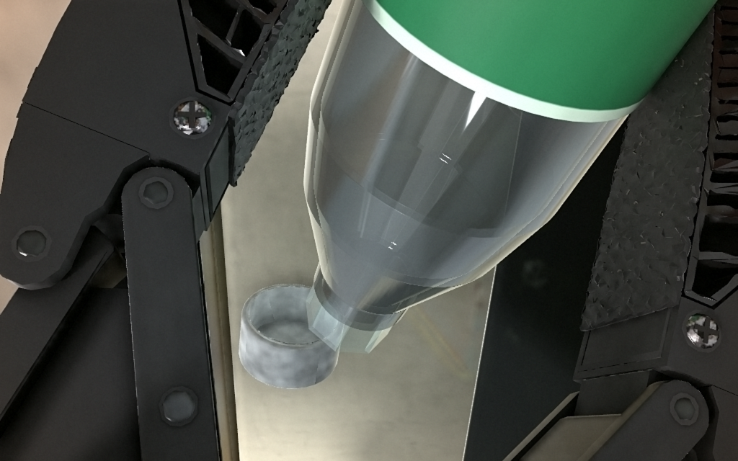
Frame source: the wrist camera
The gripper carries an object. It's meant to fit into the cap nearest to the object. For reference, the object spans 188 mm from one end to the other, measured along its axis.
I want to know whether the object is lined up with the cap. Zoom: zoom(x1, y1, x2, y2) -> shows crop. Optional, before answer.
zoom(80, 0, 500, 420)
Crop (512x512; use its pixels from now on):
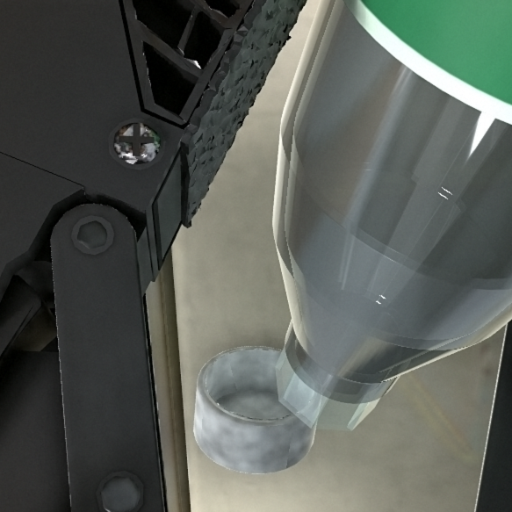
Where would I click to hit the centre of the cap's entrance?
(260, 383)
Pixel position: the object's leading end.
(325, 387)
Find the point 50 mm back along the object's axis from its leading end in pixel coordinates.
(408, 227)
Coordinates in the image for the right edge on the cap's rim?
(314, 391)
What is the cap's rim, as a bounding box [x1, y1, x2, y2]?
[205, 349, 314, 420]
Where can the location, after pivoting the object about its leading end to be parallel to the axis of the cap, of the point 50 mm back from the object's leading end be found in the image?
(361, 185)
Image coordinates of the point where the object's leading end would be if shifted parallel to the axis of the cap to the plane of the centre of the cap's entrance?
(320, 410)
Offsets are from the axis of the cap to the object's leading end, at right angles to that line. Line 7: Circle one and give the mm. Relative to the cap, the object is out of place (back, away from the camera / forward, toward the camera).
Forward, toward the camera, 6.4 mm
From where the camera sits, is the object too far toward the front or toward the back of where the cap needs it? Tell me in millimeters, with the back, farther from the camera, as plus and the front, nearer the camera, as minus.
-6.4 mm
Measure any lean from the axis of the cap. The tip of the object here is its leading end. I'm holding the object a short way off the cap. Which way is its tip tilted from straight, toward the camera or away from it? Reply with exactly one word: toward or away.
away
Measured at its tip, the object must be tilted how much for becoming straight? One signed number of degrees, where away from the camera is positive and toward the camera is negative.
-12°
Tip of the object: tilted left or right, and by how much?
Left by 11°
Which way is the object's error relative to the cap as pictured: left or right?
Right
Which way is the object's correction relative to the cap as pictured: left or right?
Left
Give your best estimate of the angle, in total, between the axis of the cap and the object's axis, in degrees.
16°
